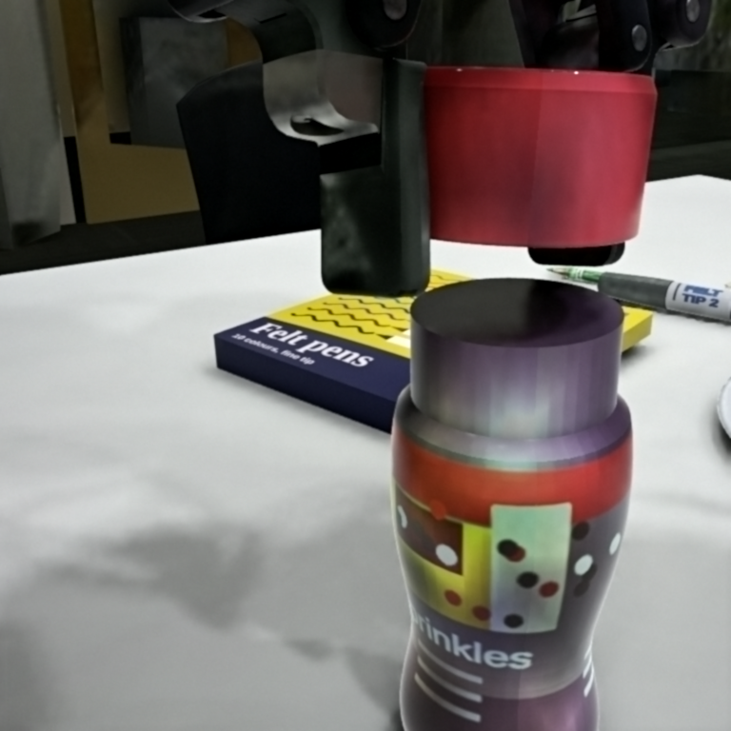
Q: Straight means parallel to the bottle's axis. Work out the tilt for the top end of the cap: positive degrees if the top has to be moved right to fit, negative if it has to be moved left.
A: -2.3°
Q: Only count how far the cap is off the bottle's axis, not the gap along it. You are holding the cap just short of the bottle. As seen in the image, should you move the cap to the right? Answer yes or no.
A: Yes
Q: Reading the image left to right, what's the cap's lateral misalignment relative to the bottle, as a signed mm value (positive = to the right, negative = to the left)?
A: -3.7 mm
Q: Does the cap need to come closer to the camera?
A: No.
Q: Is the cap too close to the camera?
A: Yes.
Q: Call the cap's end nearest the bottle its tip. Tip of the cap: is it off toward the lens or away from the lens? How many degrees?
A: Toward the lens, 5.2°
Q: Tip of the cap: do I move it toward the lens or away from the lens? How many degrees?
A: Away from the lens, 5.2°
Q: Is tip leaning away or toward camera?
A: toward
